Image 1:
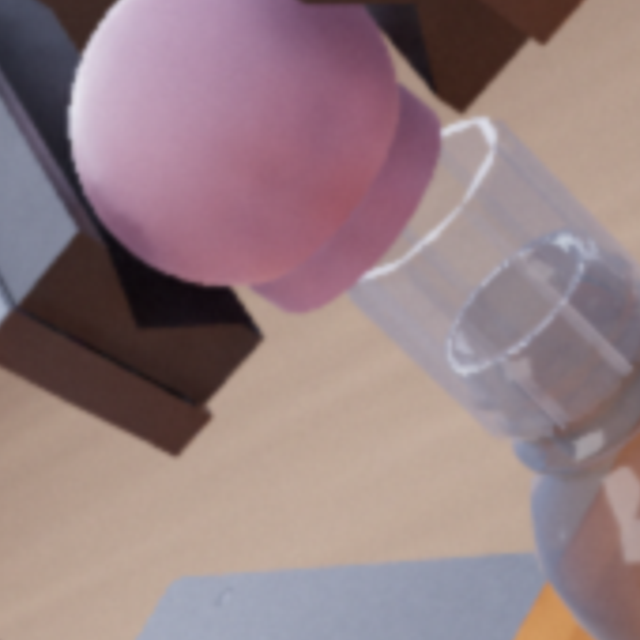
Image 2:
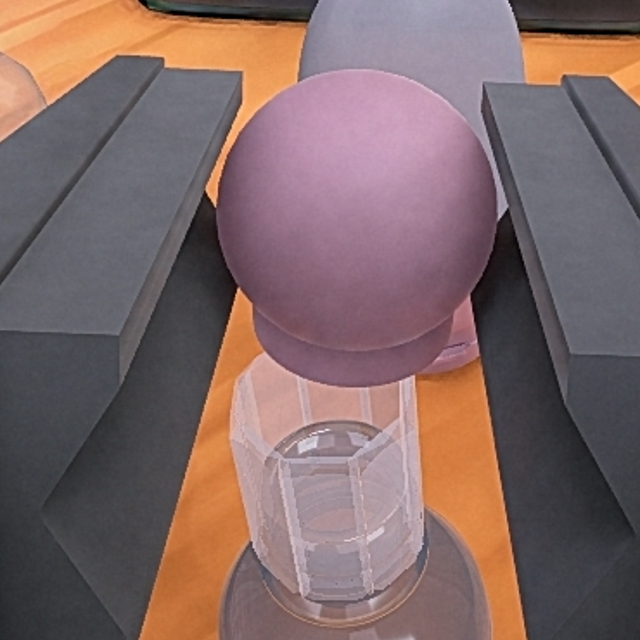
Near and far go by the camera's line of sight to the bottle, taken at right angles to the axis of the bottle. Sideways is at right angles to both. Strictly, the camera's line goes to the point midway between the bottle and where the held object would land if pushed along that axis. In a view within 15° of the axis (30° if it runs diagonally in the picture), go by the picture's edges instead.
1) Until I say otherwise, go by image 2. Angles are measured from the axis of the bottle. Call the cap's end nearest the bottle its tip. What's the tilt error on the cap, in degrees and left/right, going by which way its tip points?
7° left

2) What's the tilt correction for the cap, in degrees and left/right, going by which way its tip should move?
7° right

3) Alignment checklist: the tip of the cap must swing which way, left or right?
right

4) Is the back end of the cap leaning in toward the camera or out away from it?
away

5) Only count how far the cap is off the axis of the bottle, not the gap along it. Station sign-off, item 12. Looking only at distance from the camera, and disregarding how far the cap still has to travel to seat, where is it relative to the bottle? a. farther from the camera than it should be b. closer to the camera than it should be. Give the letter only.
a

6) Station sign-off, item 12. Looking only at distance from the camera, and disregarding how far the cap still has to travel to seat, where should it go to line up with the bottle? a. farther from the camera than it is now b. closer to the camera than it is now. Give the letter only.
b

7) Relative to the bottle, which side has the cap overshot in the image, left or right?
Right

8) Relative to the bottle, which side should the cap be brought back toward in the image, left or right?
Left
